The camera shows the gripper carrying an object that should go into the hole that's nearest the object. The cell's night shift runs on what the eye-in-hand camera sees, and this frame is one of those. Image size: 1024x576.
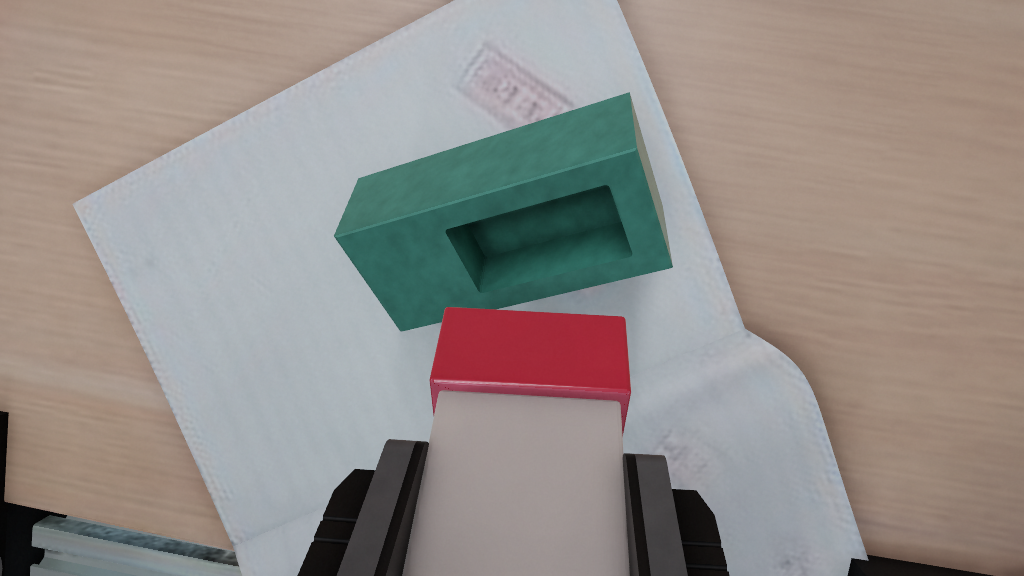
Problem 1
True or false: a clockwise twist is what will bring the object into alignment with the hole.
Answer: False

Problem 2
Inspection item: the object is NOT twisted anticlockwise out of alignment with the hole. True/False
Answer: True

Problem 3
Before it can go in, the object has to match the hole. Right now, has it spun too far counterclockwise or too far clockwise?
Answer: clockwise

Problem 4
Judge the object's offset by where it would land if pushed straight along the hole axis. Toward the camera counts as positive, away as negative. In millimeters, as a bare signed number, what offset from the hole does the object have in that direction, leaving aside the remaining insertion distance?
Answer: -2.3
